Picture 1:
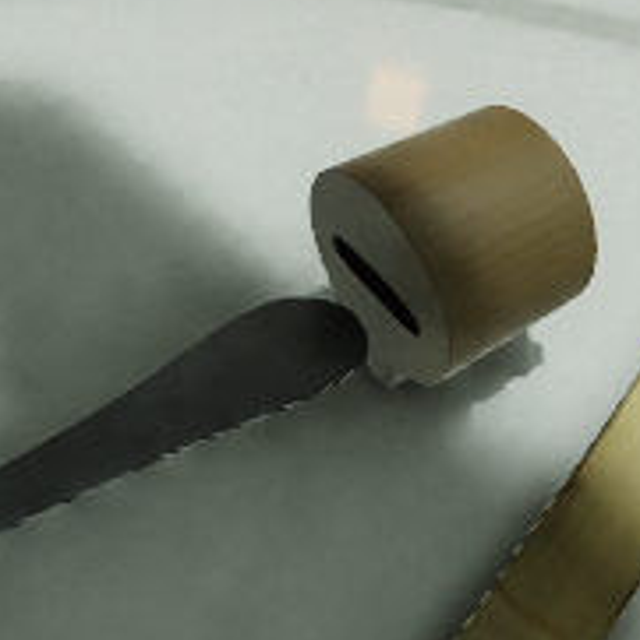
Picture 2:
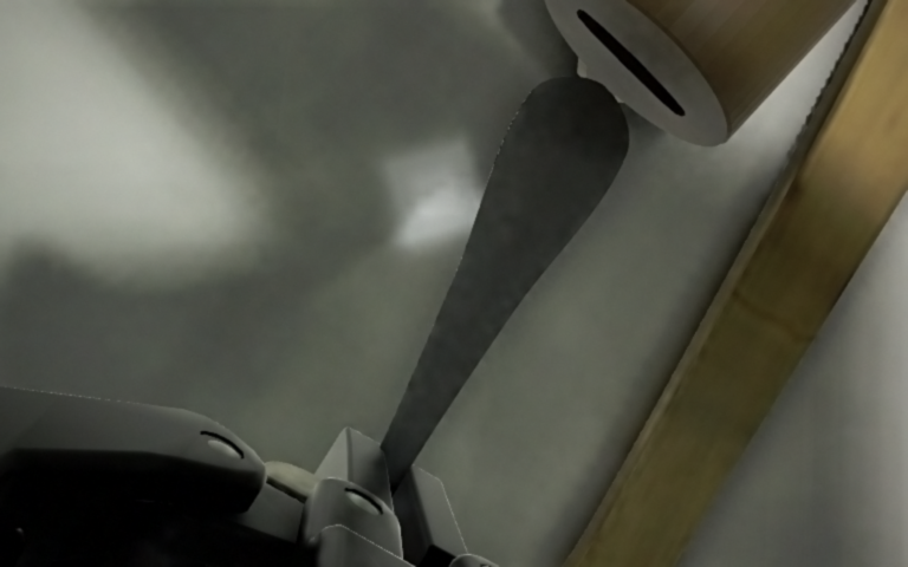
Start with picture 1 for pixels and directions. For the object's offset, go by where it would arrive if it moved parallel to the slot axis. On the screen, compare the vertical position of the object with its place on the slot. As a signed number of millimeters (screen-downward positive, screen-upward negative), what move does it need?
-3.0 mm
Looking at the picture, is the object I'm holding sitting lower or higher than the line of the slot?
lower
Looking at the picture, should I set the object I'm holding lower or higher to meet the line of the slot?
higher
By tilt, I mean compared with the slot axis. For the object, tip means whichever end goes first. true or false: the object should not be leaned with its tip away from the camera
true
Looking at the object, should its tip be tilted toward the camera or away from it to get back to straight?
toward
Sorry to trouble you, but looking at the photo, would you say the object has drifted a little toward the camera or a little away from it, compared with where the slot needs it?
away
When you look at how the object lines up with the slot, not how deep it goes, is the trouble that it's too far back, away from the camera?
Yes
